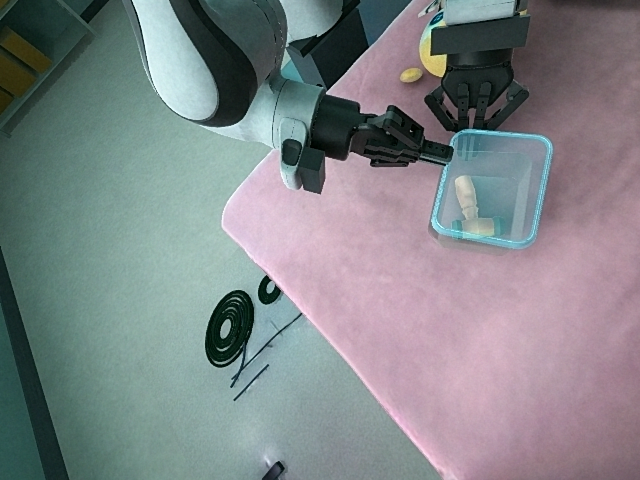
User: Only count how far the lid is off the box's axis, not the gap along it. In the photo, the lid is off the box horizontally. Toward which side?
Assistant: The right side
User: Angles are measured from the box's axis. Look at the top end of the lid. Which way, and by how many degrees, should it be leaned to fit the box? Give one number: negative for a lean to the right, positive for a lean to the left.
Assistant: +5.0°
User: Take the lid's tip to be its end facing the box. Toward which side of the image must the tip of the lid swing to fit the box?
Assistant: Right
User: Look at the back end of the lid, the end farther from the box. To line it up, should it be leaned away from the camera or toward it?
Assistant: Away
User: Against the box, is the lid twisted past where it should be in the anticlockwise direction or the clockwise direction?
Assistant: clockwise
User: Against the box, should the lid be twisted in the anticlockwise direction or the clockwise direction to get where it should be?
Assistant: anticlockwise
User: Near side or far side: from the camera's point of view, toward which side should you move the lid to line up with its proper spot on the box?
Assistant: Near side
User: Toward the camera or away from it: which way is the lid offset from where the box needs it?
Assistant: Away
